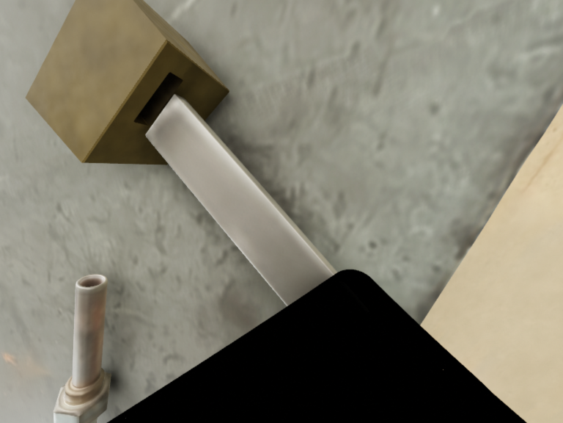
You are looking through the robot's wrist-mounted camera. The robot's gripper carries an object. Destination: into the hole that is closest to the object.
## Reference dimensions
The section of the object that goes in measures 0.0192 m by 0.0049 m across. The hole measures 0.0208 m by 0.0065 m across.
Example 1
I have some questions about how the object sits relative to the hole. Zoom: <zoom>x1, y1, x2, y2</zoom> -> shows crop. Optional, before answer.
<zoom>10, 10, 260, 260</zoom>
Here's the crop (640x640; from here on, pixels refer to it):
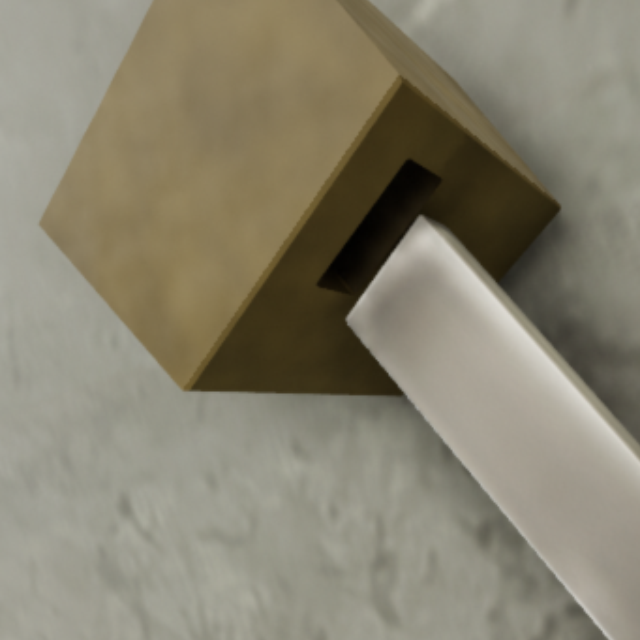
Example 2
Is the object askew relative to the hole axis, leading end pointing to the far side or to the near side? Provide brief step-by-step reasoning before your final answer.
Leading end at [393, 271]
30 mm back along its center line: [531, 432]
If it were straight, that would be at [534, 436]
The difference has a component of 4.2 px to the near side
At about 2.1 px/mm, that's 4.2 / 2.1 = 2.0 mm
Its tail end leans asin(2.0 / 30) = 4° that way, so its leading end points to the far side
=> far side
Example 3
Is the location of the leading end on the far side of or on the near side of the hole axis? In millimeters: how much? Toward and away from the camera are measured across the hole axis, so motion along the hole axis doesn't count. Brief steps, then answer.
Leading end at [393, 271], hole at [379, 232]
Gap along the axis ≈ 2.0 mm
Pushed straight in, it lands at [383, 260]
Its miss has a component of 25.5 px to the far side
Scale that way ≈ 5.41 px/mm
Offset = 25.5 / 5.41 = 4.7 mm
=> 4.7 mm to the far side
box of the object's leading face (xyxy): [341, 209, 445, 325]
